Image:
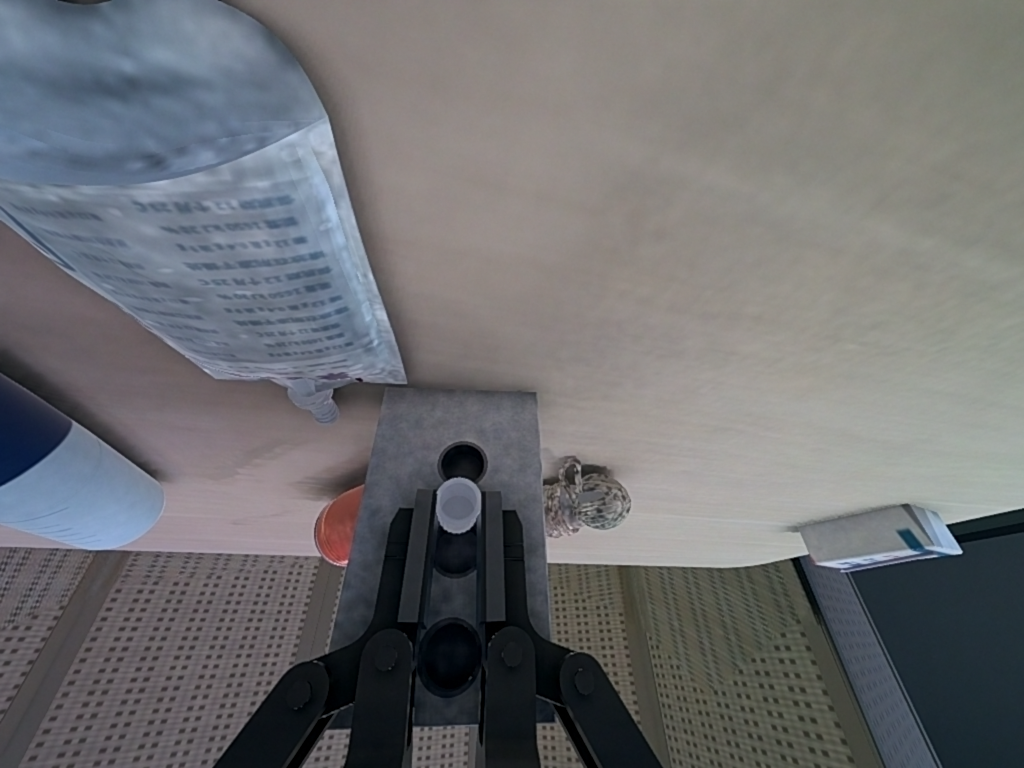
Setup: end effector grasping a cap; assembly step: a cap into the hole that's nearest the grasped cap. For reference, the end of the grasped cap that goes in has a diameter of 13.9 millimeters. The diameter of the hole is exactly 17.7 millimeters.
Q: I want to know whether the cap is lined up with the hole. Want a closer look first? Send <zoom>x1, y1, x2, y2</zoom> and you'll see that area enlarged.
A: <zoom>360, 430, 550, 620</zoom>
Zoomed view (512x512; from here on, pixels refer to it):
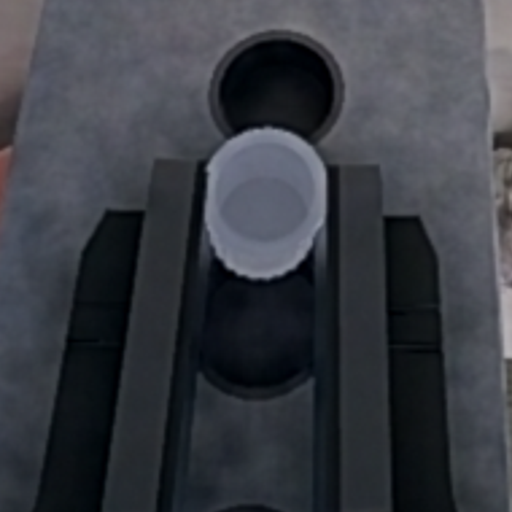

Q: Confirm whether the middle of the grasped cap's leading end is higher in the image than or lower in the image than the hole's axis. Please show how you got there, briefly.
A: Leading end at (263, 224), hole at (261, 315)
Gap along the axis ≈ 9.9 mm
Pushed straight in, it lands at (266, 245)
Its miss has a component of 70.4 px up in the image
Scale that way ≈ 7.68 px/mm
Offset = 70.4 / 7.68 = 9.2 mm
Final answer: Higher

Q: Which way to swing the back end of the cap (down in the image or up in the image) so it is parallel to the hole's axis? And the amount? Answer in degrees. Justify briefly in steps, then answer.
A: Leading end at (263, 224)
10 mm back along its center line: (264, 205)
If it were straight, that would be at (259, 202)
The difference has a component of 3.5 px down in the image
At about 8.19 px/mm, that's 3.5 / 8.19 = 0.4 mm
Its back end leans asin(0.4 / 10) = 2° that way, so its leading end points up in the image
Final answer: Up, 2°
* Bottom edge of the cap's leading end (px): (258, 281)
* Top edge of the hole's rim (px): (267, 246)
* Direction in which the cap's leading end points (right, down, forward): [-0.14, 0.53, 0.84]
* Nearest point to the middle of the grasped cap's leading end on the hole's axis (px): (258, 298)
